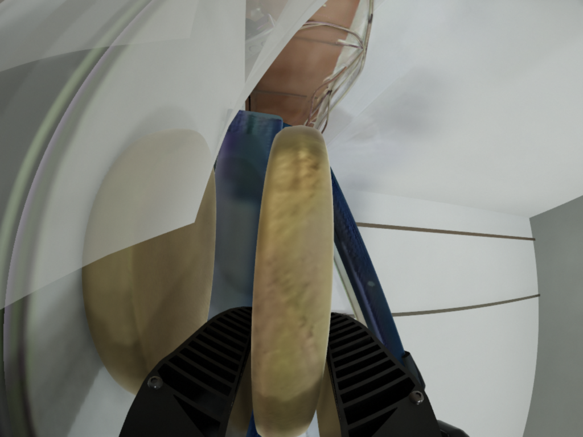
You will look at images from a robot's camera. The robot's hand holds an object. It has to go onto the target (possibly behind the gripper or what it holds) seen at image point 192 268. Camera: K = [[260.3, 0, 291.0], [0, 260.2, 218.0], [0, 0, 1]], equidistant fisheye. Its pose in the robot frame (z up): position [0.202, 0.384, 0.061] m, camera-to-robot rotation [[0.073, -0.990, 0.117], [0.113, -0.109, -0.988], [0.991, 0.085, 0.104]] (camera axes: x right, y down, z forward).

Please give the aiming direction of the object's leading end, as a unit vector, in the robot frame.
[-0.02, -0.10, -0.99]

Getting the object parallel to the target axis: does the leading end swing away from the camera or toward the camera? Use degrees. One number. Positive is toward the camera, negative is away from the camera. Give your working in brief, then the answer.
If it were straight, the object would be seen about 93° from end-on
It's seen about 87° from end-on
Its rear end leans 93 - 87 = 6° toward the camera, so its leading end points away from the camera
=> 6

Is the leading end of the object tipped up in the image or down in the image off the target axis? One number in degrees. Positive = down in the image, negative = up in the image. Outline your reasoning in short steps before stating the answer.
Leading end at (272, 282)
10 mm back along its center line: (292, 283)
If it were straight, that would be at (292, 284)
The difference has a component of 0.1 px up in the image
At about 2.04 px/mm, that's 0.1 / 2.04 = 0.0 mm
Its rear end leans asin(0.0 / 10) = 0° that way
=> 0

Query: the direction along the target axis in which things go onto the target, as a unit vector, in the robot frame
[0.00, 0.00, -1.00]

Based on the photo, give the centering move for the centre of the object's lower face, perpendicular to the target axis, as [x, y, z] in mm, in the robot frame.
[1.7, -17.7, 0.0]

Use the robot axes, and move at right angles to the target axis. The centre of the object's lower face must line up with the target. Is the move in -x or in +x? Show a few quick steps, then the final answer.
Move down in the image ≈ -3.8 mm, along [-0.99, 0.12, 0.00]
Move away from the camera ≈ 17.4 mm, along [-0.12, -0.99, 0.00]
x: -3.8 × -0.99 + 17.4 × -0.12 = 1.7 mm
=> +x

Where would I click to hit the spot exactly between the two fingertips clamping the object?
(288, 329)

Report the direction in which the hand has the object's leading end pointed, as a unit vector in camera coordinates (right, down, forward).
[-1.00, -0.06, 0.00]

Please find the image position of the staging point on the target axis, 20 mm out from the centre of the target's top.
(227, 271)

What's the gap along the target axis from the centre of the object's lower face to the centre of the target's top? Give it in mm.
44.0 mm

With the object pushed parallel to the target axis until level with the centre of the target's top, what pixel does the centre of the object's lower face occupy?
(183, 274)

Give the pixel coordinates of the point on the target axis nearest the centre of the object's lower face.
(270, 275)
